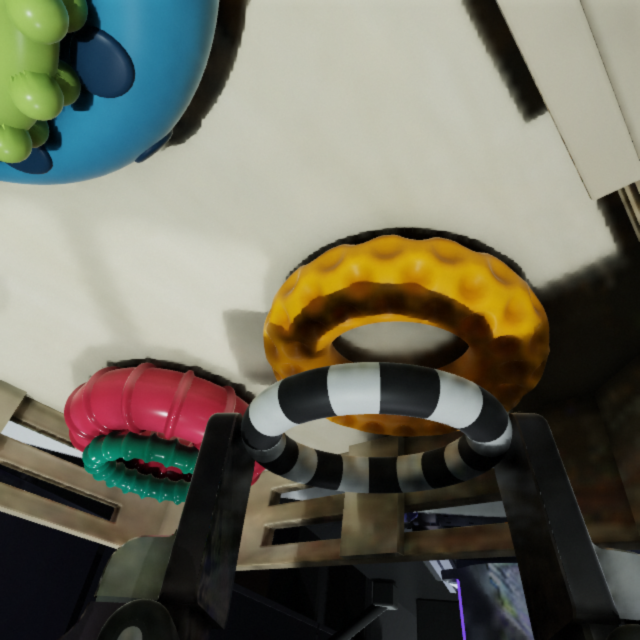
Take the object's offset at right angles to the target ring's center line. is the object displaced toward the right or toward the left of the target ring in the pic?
toward the left

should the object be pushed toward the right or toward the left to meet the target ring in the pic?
toward the right

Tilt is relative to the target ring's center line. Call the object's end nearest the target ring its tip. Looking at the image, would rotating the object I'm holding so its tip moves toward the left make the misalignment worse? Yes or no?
Yes

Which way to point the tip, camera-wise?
Away from the camera.

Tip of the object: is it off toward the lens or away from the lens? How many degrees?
Toward the lens, 5°

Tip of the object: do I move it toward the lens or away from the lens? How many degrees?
Away from the lens, 5°

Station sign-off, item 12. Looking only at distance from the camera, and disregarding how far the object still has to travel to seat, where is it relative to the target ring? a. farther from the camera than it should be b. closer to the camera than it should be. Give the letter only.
b

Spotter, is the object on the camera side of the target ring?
Yes
